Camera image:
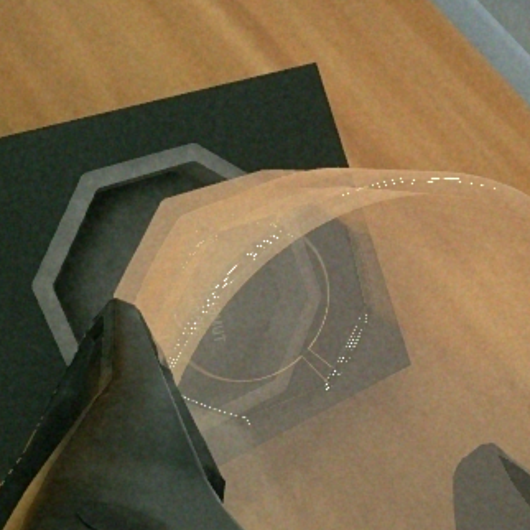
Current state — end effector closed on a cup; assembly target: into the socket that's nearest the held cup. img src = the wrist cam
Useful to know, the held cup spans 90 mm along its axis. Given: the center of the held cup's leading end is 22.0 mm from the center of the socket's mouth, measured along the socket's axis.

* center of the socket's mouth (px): [193, 291]
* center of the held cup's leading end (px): [248, 300]
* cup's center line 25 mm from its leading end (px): [280, 328]
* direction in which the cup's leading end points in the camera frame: [-0.44, -0.31, 0.84]
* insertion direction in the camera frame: [-0.55, -0.05, 0.83]
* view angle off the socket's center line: 19 deg
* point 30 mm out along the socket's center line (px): [233, 290]
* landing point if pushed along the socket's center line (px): [218, 300]
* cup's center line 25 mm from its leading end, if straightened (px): [291, 300]

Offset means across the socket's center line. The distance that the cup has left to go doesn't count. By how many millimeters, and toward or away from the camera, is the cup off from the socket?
7.3 mm away from the camera.

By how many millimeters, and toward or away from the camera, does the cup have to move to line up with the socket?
7.3 mm toward the camera.

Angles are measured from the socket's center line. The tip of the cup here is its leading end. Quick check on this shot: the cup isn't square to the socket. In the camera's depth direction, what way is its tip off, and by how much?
Away from the camera, 6°

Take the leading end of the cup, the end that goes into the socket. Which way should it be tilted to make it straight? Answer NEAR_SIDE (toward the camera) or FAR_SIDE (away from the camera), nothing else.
NEAR_SIDE
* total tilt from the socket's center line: 16 deg
